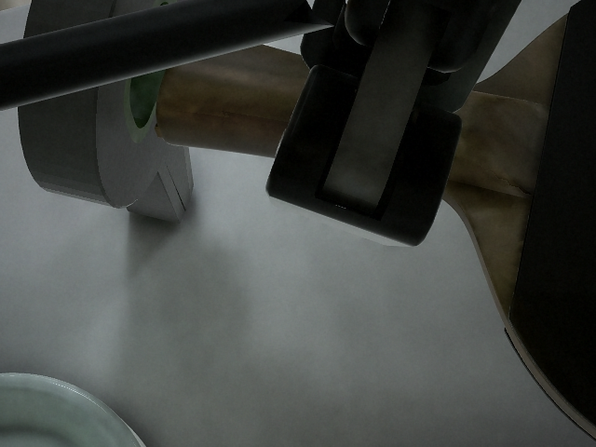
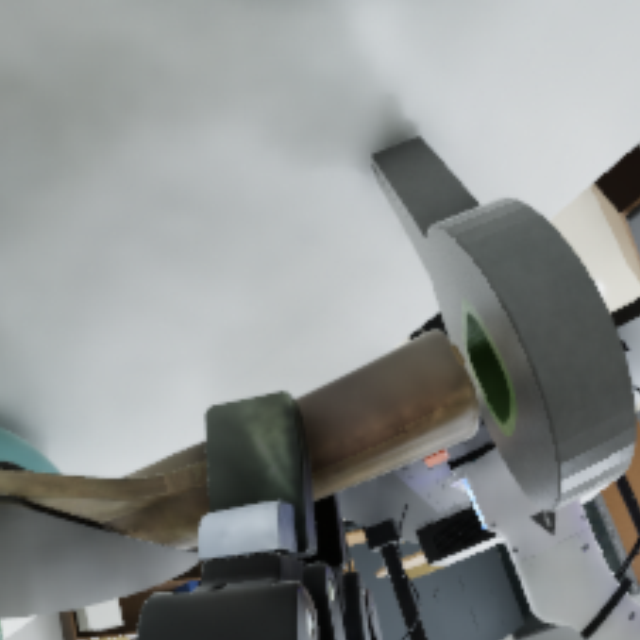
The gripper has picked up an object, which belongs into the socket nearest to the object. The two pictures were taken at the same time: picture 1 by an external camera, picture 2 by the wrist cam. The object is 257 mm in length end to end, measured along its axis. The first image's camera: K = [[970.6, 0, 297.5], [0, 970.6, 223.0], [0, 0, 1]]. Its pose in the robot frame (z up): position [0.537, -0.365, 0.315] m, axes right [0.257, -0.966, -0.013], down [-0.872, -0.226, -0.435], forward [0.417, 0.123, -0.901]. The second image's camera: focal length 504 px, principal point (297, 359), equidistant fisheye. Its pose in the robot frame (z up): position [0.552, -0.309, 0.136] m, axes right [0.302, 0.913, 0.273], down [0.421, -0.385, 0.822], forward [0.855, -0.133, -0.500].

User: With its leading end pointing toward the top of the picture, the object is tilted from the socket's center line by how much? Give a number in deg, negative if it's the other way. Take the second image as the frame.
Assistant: 2
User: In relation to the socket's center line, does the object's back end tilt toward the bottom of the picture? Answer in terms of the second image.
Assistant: Yes
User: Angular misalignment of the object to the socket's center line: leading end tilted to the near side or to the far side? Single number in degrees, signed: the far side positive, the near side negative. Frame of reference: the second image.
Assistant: 1
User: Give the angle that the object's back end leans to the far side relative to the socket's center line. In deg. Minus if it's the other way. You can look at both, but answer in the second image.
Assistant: -1
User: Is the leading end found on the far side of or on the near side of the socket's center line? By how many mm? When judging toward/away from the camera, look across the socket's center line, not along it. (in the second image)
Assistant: 5.3 mm to the near side
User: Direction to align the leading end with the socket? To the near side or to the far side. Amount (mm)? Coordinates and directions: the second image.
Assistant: 5.3 mm to the far side
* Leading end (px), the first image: (175, 82)
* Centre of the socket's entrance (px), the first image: (153, 65)
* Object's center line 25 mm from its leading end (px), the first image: (261, 100)
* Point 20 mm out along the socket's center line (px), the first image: (220, 80)
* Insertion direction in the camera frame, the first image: [-0.97, -0.23, 0.12]
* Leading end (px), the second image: (461, 381)
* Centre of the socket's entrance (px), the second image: (486, 370)
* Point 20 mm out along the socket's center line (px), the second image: (420, 399)
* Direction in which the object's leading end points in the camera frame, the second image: [0.91, -0.41, -0.10]
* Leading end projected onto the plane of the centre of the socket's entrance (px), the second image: (490, 368)
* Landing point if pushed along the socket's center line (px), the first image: (146, 76)
